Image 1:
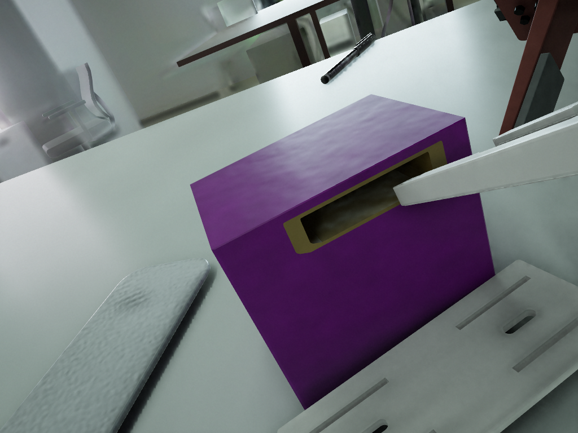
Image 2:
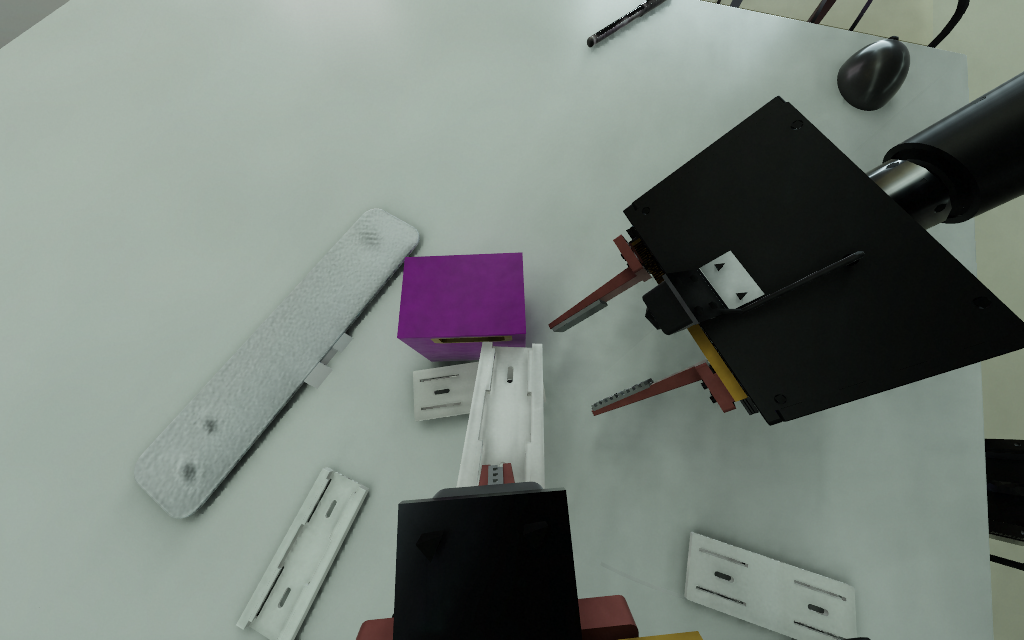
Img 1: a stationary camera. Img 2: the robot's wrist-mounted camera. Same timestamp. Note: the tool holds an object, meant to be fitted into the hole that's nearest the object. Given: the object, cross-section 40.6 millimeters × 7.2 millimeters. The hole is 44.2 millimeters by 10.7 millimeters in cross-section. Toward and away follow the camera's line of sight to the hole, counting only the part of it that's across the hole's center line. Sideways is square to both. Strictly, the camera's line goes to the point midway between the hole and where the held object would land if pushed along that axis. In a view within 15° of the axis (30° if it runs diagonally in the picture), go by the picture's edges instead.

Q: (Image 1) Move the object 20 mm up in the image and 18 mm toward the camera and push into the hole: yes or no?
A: No. That move goes the wrong way. Tilt the object's rear end 14° down in the image and 25° away from the camera, pivoting on its leading end. Shift the object 20 mm down in the image and 18 mm toward the camera. Then push it straight in.
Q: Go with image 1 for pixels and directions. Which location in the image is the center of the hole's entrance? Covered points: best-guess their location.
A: (370,199)
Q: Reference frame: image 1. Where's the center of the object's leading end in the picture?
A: (457,168)
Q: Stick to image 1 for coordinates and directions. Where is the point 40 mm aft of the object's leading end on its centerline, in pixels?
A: (537,140)
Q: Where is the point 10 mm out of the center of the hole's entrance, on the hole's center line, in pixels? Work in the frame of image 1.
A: (387,211)
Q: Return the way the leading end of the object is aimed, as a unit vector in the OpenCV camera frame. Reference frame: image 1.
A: [-0.03, 0.03, 1.00]
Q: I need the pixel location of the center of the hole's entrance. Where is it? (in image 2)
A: (472,339)
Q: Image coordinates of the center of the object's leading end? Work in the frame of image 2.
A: (512,345)
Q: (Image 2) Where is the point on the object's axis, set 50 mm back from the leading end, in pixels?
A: (507,411)
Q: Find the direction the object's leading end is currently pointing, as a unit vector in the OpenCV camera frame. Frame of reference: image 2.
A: [0.06, -0.68, 0.73]
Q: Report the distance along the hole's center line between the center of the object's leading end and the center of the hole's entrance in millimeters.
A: 5 mm
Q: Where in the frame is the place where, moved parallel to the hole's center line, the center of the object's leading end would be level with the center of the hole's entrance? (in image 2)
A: (512,339)
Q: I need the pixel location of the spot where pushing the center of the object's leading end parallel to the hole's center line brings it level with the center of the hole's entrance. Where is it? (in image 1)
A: (447,164)
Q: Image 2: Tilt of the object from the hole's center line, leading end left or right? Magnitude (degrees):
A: Right, 7°
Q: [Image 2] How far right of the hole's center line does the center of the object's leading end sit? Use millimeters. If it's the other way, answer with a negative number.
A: 27
